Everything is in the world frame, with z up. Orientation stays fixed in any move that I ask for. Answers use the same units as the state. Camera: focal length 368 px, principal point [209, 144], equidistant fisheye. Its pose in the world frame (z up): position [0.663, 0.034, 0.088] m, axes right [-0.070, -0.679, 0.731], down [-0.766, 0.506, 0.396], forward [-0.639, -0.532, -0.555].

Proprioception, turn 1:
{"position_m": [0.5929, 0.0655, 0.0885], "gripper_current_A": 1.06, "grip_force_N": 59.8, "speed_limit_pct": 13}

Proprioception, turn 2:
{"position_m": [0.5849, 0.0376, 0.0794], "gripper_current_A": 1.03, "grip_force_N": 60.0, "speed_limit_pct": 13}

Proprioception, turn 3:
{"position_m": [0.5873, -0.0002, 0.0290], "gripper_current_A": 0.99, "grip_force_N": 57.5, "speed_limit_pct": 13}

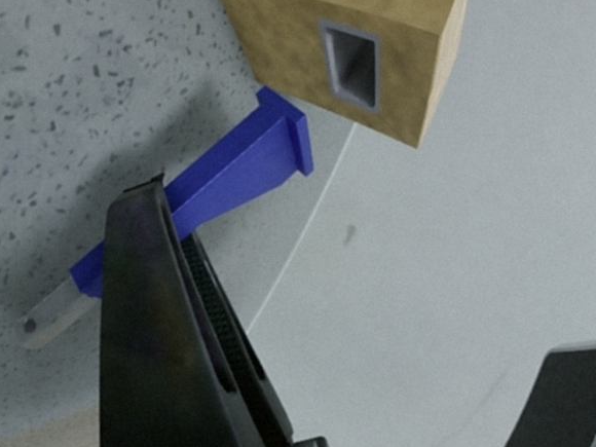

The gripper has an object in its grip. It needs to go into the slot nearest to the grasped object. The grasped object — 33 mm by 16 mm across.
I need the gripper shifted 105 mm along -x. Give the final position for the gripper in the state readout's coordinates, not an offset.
[0.4823, -0.0002, 0.0290]
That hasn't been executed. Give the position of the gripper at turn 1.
[0.5929, 0.0655, 0.0885]
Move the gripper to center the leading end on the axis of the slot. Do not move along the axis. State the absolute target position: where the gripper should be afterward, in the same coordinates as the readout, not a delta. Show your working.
Now at [0.5873, -0.0002, 0.0290]
Move by [0.0006, 0.0003, 0.0061]
x: 0.5873 + 0.0006 = 0.5879
y: -0.0002 + 0.0003 = 0.0001
z: 0.0290 + 0.0061 = 0.0351
Final answer: [0.5879, 0.0001, 0.0351]
